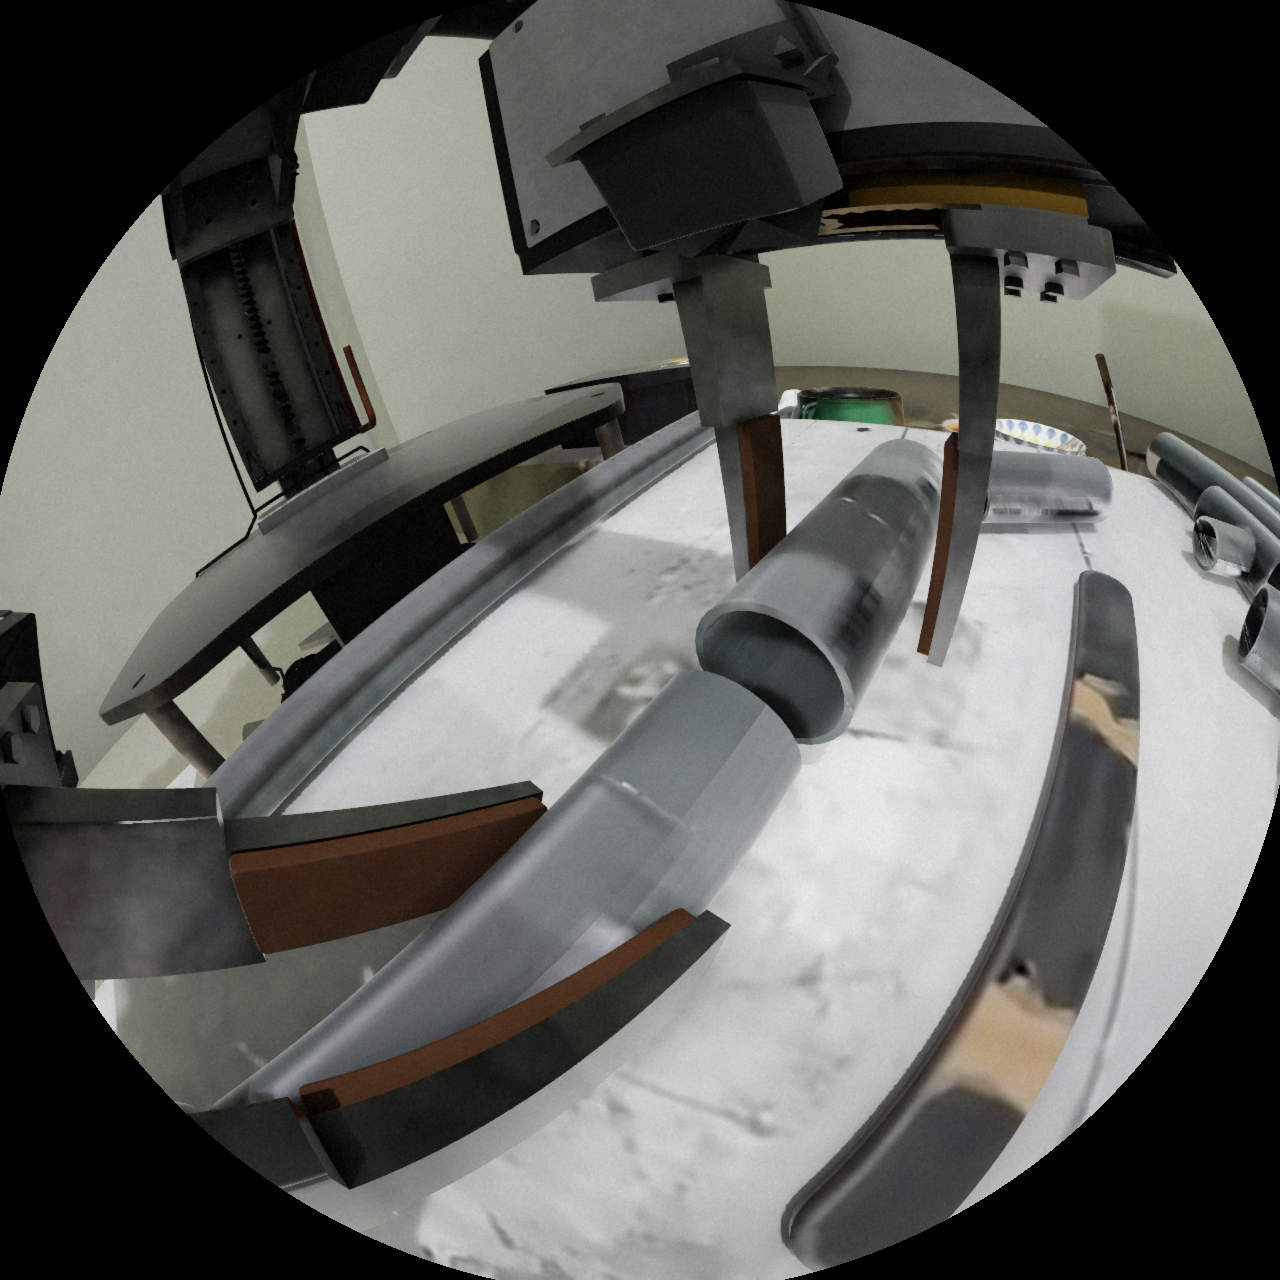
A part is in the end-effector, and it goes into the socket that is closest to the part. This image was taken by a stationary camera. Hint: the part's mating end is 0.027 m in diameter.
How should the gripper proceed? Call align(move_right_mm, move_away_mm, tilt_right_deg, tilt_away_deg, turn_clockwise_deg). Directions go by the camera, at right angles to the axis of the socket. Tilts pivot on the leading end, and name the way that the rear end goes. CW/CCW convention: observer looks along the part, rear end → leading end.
align(-0.4, -1.7, 0, 0, 0)
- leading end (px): (731, 731)
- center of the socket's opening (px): (770, 678)
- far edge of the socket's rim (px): (744, 711)
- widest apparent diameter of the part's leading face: 159 px
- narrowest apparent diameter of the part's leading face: 77 px
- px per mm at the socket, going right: 5.5
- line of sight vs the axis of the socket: 54 degrees
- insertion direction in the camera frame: [0.65, -0.59, 0.48]
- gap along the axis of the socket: 12 mm
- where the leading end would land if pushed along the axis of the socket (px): (768, 683)
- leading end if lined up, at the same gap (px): (732, 726)
